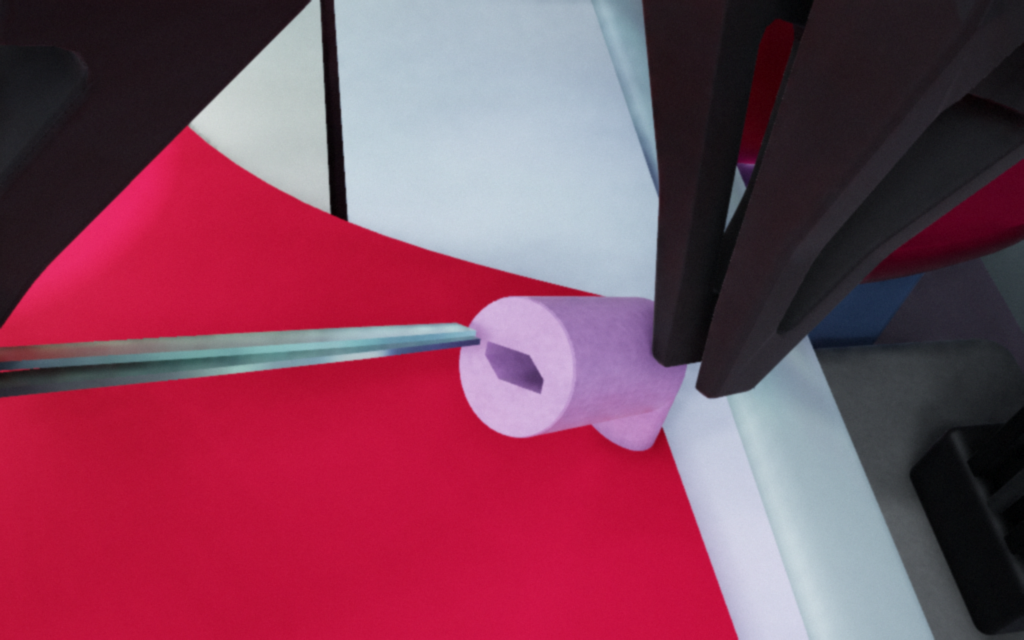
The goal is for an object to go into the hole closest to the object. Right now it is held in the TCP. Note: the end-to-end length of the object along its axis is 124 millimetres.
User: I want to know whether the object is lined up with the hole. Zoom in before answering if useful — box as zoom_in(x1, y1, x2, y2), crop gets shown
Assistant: zoom_in(240, 130, 580, 470)
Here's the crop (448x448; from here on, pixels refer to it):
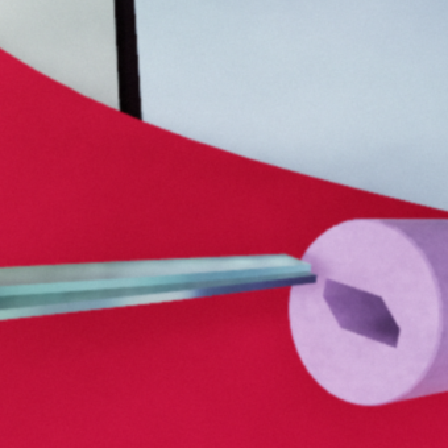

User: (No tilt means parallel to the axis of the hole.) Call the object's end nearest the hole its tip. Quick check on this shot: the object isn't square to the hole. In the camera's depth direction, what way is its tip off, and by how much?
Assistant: Toward the camera, 8°

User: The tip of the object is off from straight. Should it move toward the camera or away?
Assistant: away

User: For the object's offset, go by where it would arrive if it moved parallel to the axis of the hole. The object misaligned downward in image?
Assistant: No

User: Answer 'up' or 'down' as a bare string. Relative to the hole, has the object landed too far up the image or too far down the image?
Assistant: up

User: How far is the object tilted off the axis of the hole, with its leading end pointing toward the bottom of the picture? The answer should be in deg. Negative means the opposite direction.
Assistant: -1

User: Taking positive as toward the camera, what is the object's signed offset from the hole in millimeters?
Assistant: -5.3 mm

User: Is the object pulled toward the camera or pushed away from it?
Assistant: pushed
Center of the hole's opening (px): (360, 312)
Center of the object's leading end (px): (301, 267)
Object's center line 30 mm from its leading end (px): (95, 284)
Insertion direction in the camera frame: [0.58, -0.02, 0.81]

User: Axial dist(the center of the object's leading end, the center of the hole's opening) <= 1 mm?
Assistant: No
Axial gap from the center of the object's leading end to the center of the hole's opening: 4.4 mm
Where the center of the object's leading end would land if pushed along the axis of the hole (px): (323, 267)
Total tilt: 8 deg
